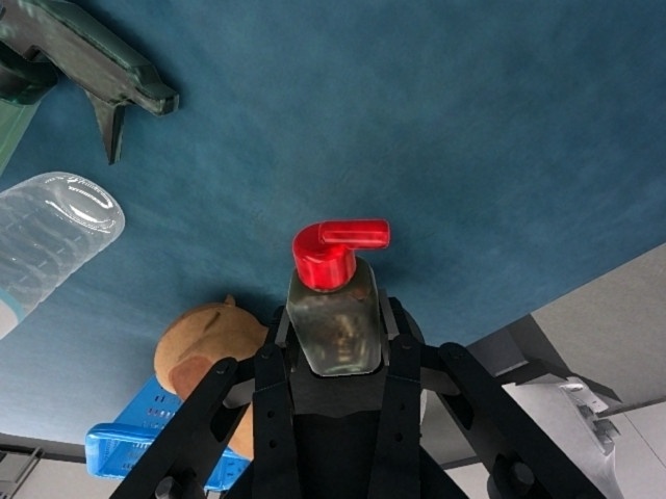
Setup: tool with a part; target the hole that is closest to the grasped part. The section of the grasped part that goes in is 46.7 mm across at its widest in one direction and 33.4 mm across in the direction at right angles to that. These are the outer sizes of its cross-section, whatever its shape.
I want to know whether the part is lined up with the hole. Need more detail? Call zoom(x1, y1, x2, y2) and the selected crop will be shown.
zoom(200, 229, 470, 499)
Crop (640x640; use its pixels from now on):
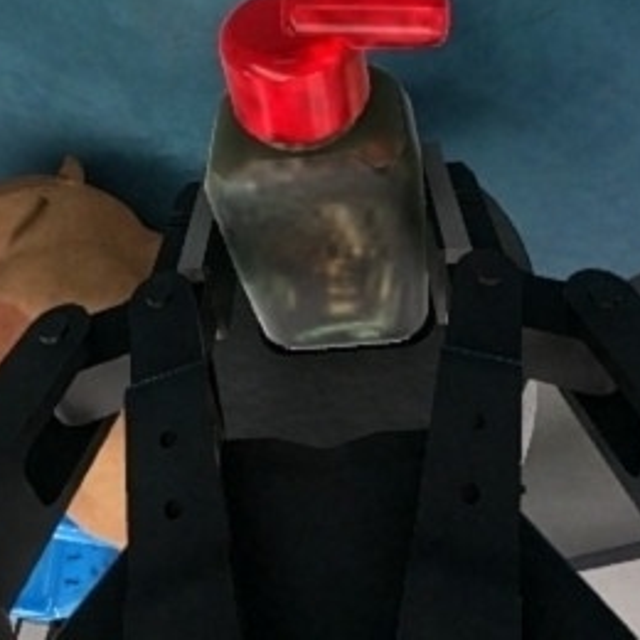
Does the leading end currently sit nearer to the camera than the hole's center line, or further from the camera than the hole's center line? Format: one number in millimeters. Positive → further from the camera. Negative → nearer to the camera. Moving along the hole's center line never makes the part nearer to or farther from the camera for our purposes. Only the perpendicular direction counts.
-3.7
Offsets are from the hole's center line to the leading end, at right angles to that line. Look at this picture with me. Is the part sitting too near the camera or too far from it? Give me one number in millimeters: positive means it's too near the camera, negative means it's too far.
+3.7 mm
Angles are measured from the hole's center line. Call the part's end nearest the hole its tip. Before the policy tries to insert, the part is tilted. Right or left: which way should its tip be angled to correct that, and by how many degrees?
Right, 4 degrees
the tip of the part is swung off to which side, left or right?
left
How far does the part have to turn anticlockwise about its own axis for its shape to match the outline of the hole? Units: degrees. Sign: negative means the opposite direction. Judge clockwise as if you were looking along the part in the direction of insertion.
-2
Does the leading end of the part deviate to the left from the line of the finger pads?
no
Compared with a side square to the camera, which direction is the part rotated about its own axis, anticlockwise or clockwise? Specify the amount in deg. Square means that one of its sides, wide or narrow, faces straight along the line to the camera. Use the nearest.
clockwise, 9 deg
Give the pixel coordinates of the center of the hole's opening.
[345, 284]
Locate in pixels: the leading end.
[344, 290]
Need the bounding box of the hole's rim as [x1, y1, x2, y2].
[254, 219, 442, 358]
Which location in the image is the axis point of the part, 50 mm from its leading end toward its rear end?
[320, 183]
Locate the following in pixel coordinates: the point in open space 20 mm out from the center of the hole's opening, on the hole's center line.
[331, 248]
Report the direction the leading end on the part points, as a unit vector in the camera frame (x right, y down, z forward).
[0.14, 0.77, 0.63]
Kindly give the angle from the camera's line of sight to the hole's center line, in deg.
30 deg
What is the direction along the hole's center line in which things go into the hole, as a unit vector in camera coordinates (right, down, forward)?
[0.22, 0.75, 0.62]
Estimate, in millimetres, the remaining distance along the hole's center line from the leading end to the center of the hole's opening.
3.4 mm
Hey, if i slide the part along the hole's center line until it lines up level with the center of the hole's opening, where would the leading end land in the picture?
[346, 296]
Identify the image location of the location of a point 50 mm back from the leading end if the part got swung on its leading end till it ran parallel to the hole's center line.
[304, 185]
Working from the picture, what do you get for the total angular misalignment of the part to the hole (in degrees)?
4 deg
